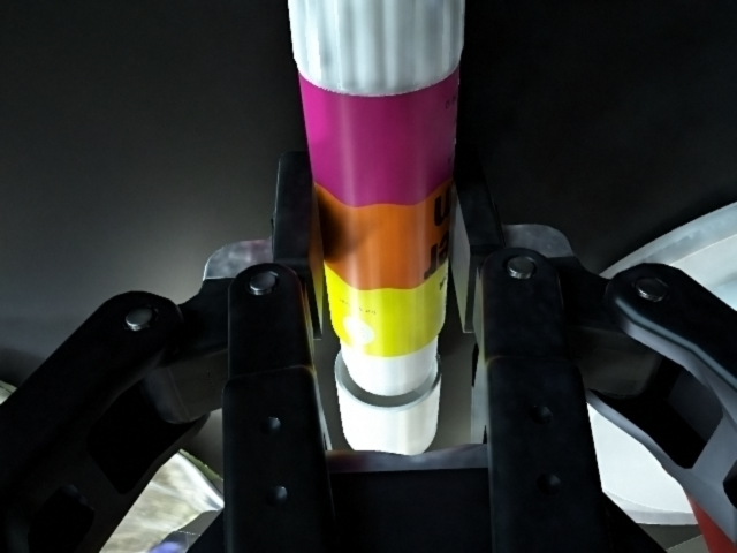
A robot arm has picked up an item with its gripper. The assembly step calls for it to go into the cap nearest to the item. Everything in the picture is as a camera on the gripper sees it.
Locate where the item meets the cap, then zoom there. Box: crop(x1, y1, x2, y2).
crop(120, 20, 540, 440)
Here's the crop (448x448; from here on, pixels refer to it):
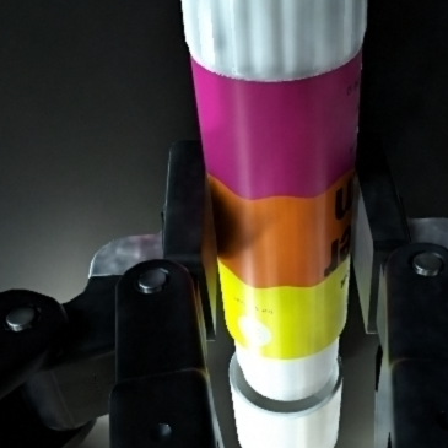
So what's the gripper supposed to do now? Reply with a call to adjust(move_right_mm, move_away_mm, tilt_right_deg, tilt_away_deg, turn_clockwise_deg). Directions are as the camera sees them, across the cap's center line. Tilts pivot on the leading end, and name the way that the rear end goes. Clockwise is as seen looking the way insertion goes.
adjust(-0.5, 0.2, 0, 0, 0)
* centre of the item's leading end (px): [287, 364]
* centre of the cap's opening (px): [285, 368]
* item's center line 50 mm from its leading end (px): [282, 217]
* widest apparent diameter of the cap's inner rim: 106 px
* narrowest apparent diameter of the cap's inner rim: 85 px
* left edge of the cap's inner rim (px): [233, 369]
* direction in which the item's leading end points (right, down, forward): [0.05, 0.72, 0.70]
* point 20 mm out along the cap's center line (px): [284, 318]
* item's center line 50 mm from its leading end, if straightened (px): [283, 218]
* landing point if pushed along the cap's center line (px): [287, 368]
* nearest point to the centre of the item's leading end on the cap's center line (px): [285, 363]
